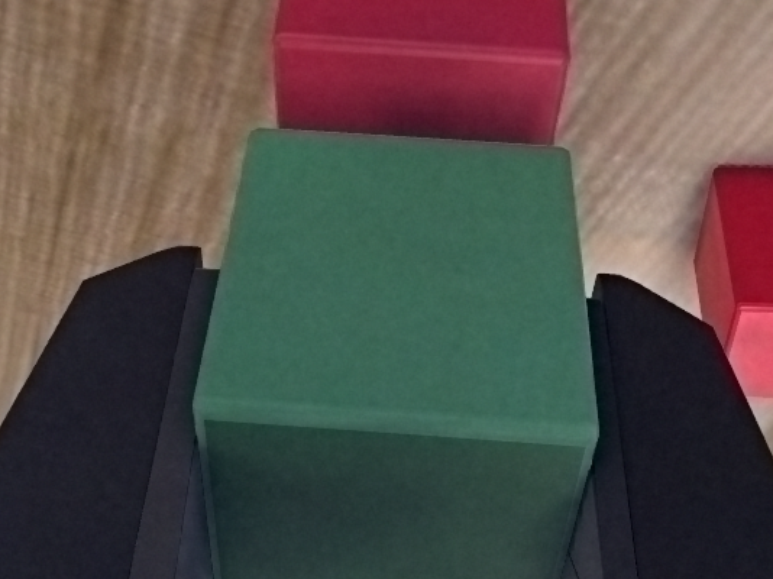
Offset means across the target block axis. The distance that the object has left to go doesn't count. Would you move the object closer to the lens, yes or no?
Yes
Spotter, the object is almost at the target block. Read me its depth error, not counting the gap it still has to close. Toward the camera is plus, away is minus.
-0.9 mm
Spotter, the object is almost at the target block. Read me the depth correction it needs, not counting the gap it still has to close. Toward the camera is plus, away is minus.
+0.9 mm
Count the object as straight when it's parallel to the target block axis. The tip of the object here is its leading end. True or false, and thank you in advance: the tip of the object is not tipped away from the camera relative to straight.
False
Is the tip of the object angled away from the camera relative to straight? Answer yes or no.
yes
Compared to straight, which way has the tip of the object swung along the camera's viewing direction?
Away from the camera
